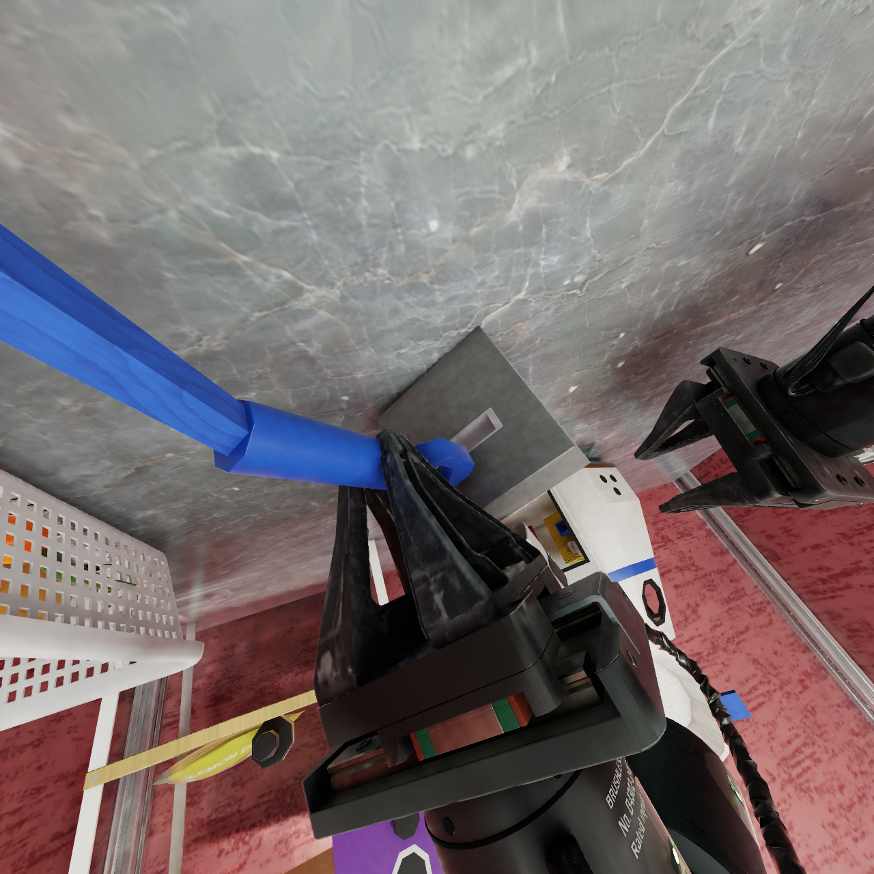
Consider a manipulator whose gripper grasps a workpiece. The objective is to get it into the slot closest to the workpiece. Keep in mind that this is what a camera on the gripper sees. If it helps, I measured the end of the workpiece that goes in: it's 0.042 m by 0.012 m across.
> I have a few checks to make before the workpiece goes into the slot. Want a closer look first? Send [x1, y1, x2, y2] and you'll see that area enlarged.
[170, 230, 580, 640]
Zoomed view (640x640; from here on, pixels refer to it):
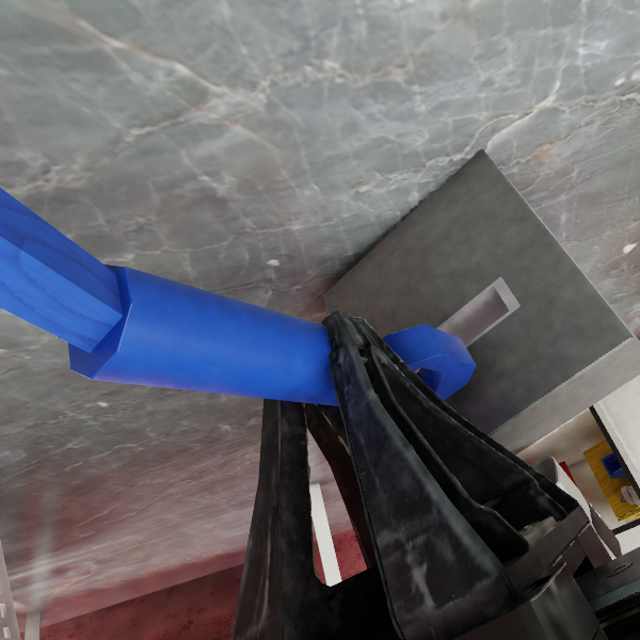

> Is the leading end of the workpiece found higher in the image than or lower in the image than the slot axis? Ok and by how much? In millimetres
23 mm lower

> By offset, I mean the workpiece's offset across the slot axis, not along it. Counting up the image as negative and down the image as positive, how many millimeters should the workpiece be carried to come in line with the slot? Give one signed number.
-23 mm

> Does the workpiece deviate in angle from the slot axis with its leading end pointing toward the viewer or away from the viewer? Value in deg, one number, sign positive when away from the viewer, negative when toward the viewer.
+6

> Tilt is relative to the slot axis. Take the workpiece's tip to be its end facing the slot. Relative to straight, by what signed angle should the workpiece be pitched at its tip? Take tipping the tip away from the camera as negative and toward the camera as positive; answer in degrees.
+6°

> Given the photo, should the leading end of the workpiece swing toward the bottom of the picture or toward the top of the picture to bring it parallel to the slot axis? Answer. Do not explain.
Down

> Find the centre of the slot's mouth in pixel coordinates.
(457, 332)

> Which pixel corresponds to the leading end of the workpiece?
(435, 387)

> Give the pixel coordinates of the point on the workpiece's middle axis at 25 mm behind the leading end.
(397, 380)

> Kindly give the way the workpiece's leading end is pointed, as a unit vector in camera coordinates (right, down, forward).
[0.53, 0.21, 0.82]

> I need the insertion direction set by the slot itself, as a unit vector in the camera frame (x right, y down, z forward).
[0.58, 0.30, 0.76]

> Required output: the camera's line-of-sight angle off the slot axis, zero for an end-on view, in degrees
36

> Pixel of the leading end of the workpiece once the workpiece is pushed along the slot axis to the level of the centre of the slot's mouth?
(443, 390)

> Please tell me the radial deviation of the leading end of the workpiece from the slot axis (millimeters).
23
